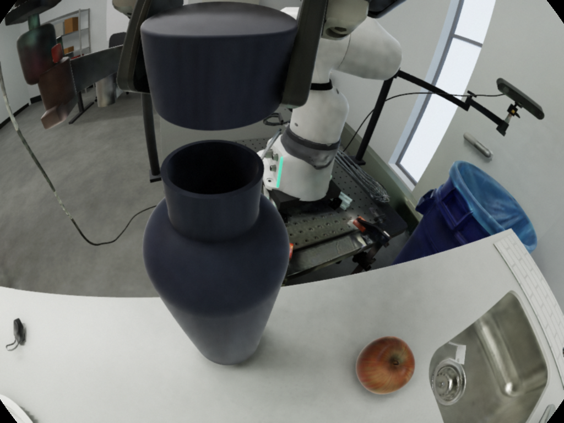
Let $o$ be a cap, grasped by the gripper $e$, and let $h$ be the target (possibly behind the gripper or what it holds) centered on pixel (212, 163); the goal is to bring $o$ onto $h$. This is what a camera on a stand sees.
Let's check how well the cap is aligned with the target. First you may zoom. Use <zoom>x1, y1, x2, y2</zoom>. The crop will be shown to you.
<zoom>90, 0, 410, 320</zoom>
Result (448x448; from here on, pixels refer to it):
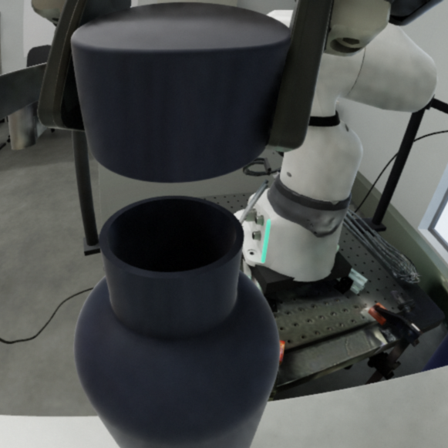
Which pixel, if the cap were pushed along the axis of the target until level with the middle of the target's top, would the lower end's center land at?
(176, 211)
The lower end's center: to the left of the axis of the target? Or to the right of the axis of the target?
right
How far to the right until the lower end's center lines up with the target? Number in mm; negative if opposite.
-1.2
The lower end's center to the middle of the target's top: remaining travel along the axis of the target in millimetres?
23.8 mm
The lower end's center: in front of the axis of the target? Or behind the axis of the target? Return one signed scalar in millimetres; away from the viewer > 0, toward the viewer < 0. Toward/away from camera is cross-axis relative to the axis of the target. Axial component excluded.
8.5
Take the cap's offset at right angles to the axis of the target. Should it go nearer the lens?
Yes
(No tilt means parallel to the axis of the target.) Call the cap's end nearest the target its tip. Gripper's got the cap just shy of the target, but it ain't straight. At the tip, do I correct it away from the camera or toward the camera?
Toward
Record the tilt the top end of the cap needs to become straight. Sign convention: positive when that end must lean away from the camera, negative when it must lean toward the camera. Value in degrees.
16°
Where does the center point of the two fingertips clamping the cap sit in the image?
(167, 142)
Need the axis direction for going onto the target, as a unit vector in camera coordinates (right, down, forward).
[-0.17, 0.70, 0.69]
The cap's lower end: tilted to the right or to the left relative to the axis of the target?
right
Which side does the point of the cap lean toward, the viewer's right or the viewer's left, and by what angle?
The viewer's right, 2°
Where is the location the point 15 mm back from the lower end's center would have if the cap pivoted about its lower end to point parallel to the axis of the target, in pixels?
(183, 64)
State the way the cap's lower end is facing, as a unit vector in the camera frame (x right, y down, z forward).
[-0.19, 0.48, 0.86]
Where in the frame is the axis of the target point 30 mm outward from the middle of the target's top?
(174, 109)
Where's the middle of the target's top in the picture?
(171, 229)
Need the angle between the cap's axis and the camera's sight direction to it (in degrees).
58
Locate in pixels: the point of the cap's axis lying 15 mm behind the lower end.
(180, 68)
